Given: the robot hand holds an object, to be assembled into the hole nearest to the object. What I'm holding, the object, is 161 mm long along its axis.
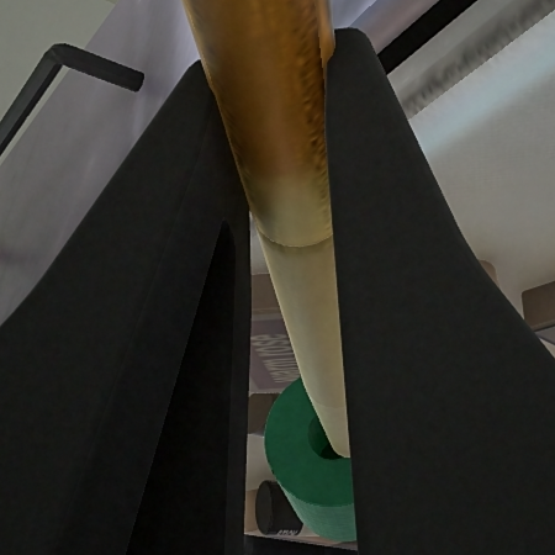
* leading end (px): [349, 439]
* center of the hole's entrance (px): [332, 433]
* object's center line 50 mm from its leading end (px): [320, 324]
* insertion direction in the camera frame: [0.05, 0.54, 0.84]
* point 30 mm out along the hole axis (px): [319, 388]
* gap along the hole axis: 18 mm
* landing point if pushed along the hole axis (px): [354, 463]
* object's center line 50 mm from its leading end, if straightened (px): [328, 344]
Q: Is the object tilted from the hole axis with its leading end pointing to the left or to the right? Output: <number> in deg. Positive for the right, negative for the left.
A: 1
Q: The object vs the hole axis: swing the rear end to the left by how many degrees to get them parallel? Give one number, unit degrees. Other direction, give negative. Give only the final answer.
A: -1
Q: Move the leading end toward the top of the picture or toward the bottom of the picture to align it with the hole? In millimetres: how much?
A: up, 6 mm
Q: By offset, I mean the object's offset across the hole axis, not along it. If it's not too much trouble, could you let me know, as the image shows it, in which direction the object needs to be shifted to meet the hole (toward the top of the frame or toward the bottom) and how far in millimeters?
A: Toward the top of the frame, 6 mm
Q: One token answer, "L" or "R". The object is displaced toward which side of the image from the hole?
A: R
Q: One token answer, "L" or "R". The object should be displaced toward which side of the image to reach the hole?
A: L
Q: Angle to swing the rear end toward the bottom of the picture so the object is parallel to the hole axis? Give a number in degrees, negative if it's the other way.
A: 3
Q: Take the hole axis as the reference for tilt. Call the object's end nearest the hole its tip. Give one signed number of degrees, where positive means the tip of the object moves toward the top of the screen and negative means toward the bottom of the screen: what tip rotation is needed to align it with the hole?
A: 3
